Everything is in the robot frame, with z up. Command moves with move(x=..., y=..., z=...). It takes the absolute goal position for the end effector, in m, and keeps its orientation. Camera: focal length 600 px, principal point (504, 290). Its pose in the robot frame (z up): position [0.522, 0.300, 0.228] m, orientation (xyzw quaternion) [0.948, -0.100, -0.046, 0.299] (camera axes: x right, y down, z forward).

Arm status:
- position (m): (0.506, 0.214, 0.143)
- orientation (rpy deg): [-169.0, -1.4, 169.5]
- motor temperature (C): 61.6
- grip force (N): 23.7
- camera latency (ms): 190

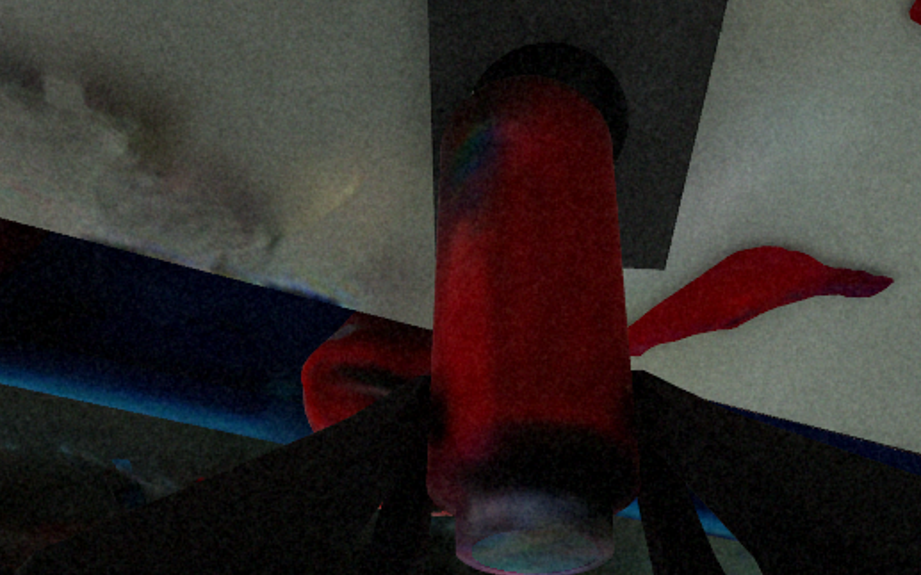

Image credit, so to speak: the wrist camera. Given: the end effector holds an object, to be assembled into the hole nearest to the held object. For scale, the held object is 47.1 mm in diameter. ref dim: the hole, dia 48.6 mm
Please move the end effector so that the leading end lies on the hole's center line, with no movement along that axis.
move(x=0.512, y=0.214, z=0.143)
